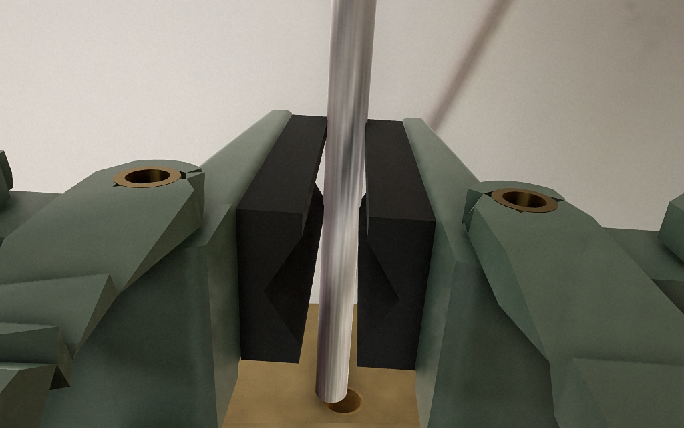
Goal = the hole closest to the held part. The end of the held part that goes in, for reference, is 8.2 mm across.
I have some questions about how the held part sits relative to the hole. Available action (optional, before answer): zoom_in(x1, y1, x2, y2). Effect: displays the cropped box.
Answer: zoom_in(240, 268, 400, 428)
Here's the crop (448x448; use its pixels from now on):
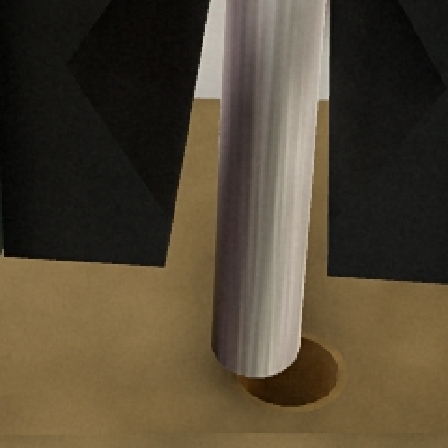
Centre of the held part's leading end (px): (254,346)
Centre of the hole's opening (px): (287,369)
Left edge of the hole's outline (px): (235,366)
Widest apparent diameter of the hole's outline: 103 px
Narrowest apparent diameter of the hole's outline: 71 px
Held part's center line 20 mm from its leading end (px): (265,168)
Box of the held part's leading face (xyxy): [210, 315, 299, 380]
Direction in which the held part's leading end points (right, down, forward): [-0.05, 0.91, 0.40]
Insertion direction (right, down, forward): [-0.05, 0.94, 0.33]
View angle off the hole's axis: 50 degrees
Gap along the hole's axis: 1 mm
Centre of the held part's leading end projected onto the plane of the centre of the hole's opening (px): (254,354)
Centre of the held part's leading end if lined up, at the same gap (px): (288,361)
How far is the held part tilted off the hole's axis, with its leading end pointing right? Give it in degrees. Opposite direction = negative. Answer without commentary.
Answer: 0
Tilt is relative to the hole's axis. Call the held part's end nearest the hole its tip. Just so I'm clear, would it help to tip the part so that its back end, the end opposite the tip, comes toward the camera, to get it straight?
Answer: No
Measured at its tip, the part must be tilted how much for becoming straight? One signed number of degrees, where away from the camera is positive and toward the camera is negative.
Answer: -5°
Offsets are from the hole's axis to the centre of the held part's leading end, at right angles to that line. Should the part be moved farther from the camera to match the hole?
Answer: No
